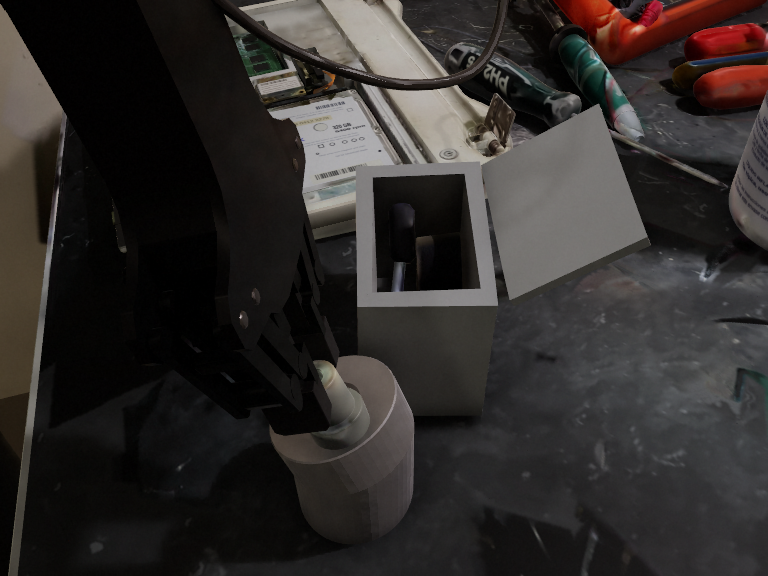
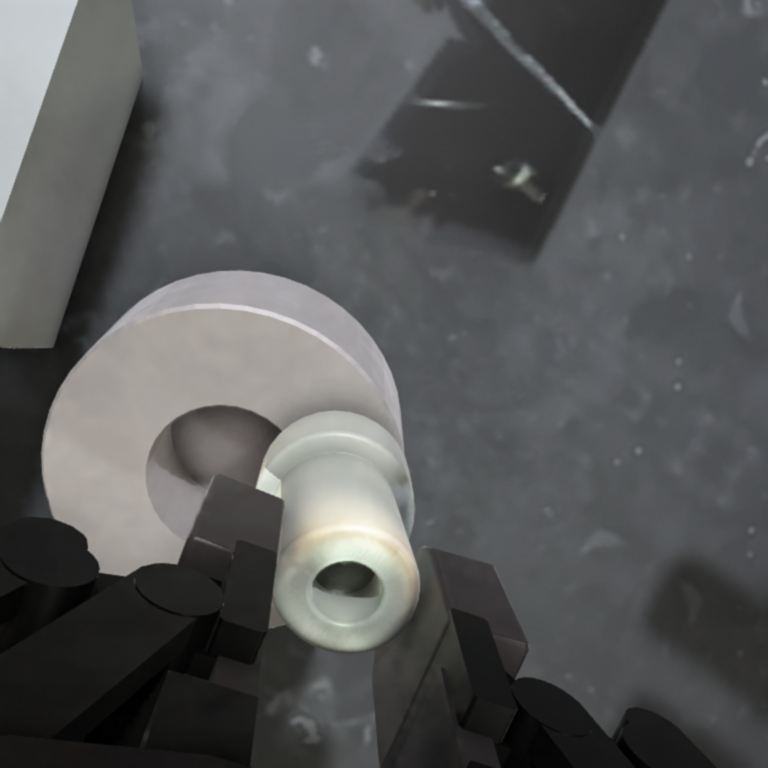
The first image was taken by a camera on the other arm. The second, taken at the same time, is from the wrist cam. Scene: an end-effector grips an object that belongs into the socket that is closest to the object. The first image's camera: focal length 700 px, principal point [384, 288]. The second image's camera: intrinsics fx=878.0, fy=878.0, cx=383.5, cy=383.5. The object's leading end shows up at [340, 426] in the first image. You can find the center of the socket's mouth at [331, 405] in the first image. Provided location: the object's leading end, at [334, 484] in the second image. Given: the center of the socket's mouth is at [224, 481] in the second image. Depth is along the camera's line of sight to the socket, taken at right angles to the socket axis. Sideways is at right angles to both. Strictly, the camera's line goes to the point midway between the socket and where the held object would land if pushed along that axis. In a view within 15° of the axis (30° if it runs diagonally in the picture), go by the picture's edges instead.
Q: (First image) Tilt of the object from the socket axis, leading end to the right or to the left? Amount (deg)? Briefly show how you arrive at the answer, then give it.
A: Leading end at [340, 426]
20 mm back along its center line: [323, 385]
If it were straight, that would be at [317, 387]
The difference has a component of 6.6 px to the right
At about 3.15 px/mm, that's 6.6 / 3.15 = 2.1 mm
Its tail end leans asin(2.1 / 20) = 6° that way, so its leading end points to the left
Final answer: Left, 6°
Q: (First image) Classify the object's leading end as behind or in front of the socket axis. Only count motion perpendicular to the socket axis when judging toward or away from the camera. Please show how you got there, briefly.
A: The first image: leading end at [340, 426], socket at [331, 405]
The second image: leading end at [334, 484], socket at [224, 481]
Let g be the gap along the axis, d the offset away from the first image's camera, and s the offset to the right in the first image
s ≈ -1.0 mm
In the first image it looks -7.8 mm out along the axis: 0.75 g + 0.66 d = -7.8
In the second image it looks 13.8 mm across the axis (right is positive): -0.88 d - 0.47 s = 13.8
Solving: g = 2.9 mm, d = -15.1 mm
Final answer: In front
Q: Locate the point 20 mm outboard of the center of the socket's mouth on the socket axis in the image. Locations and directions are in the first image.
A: [308, 367]
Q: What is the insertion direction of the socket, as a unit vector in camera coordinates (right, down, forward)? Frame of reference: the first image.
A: [0.35, 0.74, 0.58]
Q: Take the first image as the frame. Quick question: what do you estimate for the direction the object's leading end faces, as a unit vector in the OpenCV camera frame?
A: [0.24, 0.77, 0.59]
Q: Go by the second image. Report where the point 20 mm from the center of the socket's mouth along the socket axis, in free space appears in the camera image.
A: [197, 558]
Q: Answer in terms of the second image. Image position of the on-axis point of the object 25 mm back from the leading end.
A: [332, 567]
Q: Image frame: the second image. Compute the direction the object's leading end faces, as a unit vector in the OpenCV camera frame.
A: [-0.05, -0.24, 0.97]
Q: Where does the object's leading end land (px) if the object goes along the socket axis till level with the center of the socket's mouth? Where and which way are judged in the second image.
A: [335, 474]
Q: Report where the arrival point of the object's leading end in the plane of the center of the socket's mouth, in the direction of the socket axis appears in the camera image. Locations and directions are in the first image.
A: [344, 431]
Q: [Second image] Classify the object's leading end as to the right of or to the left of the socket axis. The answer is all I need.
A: Right
